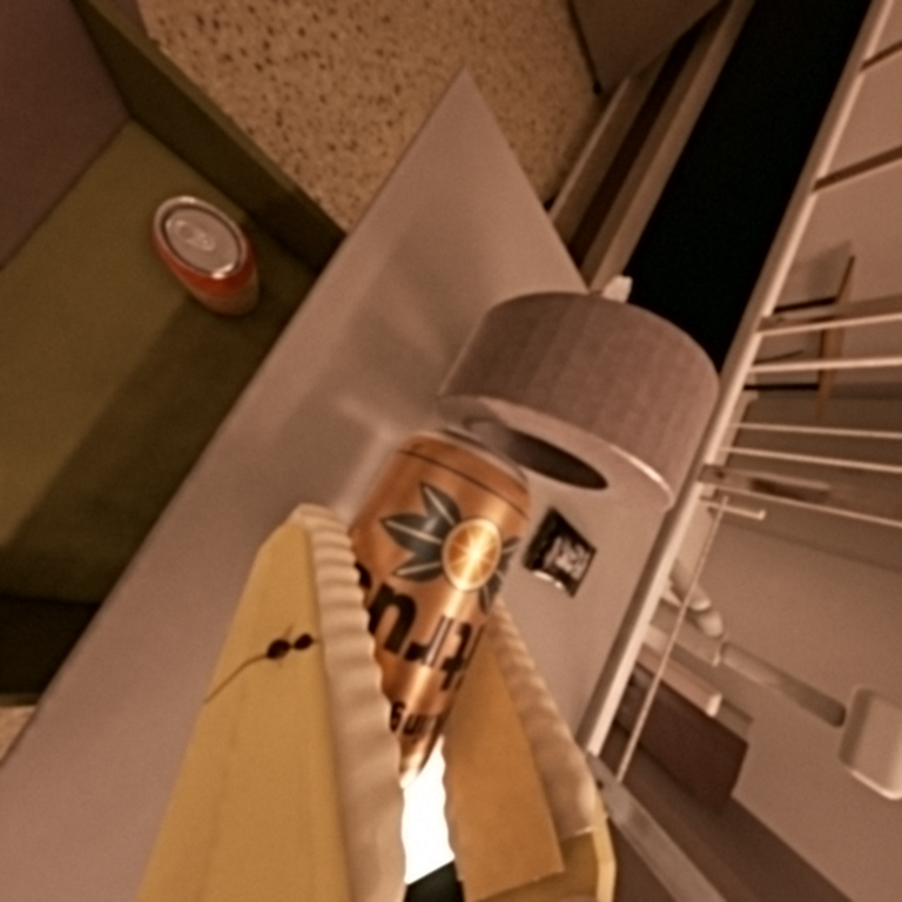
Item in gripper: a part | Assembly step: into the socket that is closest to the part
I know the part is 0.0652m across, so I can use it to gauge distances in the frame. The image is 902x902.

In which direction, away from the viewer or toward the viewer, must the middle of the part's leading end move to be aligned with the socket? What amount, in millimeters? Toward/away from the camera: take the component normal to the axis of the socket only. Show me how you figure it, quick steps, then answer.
Leading end at [473, 458], socket at [533, 458]
Gap along the axis ≈ 14.1 mm
Pushed straight in, it lands at [486, 432]
Its miss has a component of 3.6 px toward the viewer
Scale that way ≈ 0.51 px/mm
Offset = 3.6 / 0.51 = 7.1 mm
Final answer: 7.1 mm away
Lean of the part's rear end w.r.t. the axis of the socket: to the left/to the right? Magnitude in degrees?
1 deg right
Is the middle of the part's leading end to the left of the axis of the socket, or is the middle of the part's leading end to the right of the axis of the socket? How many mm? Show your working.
Leading end at [473, 458], socket at [533, 458]
Gap along the axis ≈ 14.1 mm
Pushed straight in, it lands at [486, 432]
Its miss has a component of 52.9 px to the left
Scale that way ≈ 2.16 px/mm
Offset = 52.9 / 2.16 = 24.5 mm
Final answer: 24.5 mm left
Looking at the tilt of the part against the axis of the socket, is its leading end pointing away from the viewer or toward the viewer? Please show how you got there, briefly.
If it were straight, the part would be seen about 82° from end-on
It's seen about 74° from end-on
Its rear end leans 82 - 74 = 8° toward the viewer, so its leading end points away from the viewer
Final answer: Away
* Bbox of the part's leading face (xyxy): [422, 425, 529, 486]
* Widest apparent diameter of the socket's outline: 149 px
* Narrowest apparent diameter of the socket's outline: 34 px
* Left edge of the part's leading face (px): [422, 435]
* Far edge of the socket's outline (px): [522, 467]
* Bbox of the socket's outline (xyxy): [471, 422, 608, 490]
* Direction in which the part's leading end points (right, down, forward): [0.46, -0.85, 0.27]
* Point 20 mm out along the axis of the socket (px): [514, 495]
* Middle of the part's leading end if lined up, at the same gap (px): [520, 484]
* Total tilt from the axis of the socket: 9 deg
